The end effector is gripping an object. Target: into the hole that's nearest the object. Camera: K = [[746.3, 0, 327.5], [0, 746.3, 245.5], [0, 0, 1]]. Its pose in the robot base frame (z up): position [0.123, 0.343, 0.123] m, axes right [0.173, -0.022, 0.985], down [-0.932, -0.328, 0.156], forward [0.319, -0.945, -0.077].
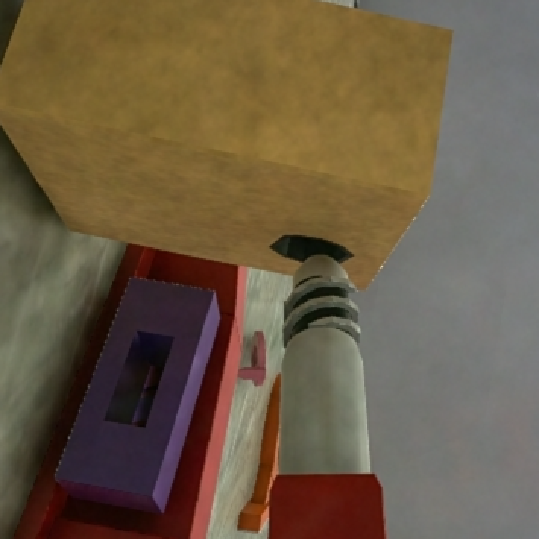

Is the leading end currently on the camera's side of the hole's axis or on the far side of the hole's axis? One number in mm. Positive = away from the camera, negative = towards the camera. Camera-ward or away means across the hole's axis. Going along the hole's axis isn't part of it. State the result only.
-5.1
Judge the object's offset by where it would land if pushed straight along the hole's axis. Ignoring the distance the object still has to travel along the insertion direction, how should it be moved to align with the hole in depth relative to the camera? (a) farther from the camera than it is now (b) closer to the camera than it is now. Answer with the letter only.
a
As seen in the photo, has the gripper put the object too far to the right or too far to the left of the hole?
It has put it too far to the right.
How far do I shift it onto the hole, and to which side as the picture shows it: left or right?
2.3 mm to the left
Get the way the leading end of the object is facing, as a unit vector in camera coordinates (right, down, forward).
[-0.02, -0.69, 0.72]
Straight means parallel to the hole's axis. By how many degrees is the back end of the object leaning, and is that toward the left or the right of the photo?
8.2°, toward the right.
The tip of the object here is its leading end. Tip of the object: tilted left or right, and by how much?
Left by 8.2°
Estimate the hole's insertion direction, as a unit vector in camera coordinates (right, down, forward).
[0.17, -0.93, 0.32]
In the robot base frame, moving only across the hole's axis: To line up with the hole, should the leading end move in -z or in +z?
-z
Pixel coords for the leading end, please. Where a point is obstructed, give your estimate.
x=319, y=265
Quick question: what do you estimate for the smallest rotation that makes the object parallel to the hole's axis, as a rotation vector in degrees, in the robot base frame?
[0, -11, 27]
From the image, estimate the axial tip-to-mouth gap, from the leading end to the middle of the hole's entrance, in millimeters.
4.3
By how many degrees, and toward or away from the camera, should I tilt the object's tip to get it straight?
28.3 degrees, toward the camera.
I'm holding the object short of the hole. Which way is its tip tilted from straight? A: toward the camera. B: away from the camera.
B
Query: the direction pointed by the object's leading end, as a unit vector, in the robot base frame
[0.87, -0.45, -0.19]
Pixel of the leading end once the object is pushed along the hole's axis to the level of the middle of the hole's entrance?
x=323, y=245
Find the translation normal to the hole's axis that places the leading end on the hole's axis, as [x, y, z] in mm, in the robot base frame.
[0.0, -4.9, -2.8]
